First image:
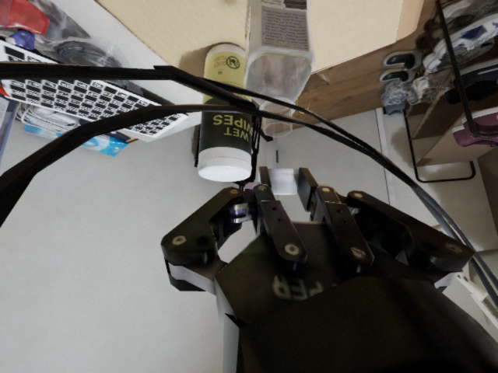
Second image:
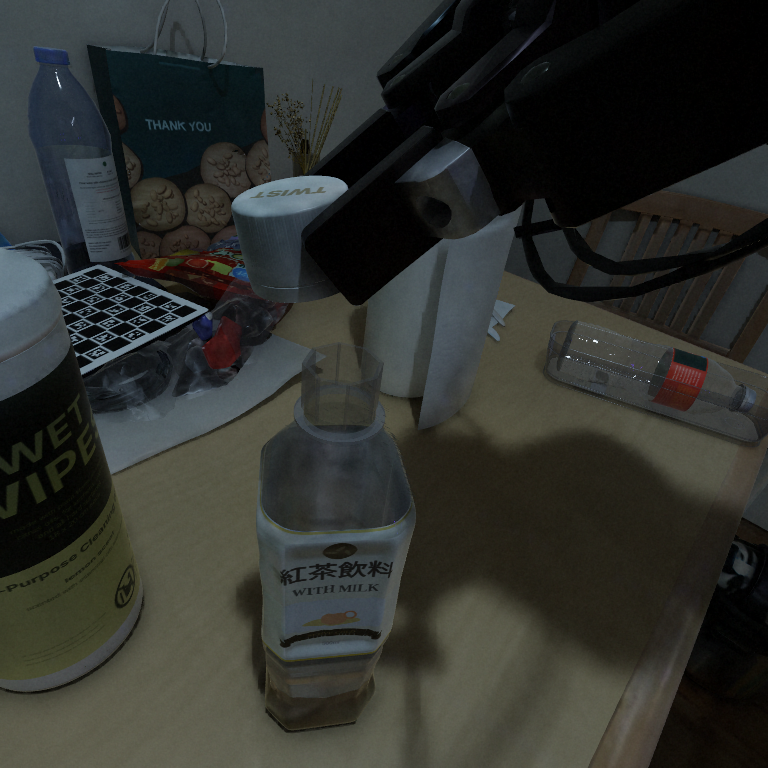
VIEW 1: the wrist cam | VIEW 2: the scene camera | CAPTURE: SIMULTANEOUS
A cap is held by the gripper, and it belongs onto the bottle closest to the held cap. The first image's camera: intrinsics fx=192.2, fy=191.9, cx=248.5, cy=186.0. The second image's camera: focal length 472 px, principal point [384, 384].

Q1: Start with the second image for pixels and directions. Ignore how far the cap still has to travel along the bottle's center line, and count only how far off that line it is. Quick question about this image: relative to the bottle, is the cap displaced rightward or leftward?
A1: It's displaced leftward.
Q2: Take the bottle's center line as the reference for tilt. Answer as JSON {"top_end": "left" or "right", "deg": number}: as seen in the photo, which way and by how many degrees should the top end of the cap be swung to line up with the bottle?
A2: {"top_end": "right", "deg": 13}
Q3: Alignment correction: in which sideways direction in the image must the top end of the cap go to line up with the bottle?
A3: Right
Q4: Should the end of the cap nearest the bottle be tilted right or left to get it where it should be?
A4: left
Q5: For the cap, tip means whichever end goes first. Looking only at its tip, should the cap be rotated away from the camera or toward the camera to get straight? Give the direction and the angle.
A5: Toward the camera, 3°
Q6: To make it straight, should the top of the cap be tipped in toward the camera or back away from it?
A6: It should be tipped 3 degrees back away from the camera.
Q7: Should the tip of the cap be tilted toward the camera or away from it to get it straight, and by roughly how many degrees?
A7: Toward the camera, 3°
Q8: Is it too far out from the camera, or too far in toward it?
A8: Too far in toward the camera, 6.5 mm.
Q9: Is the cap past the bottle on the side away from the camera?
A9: No
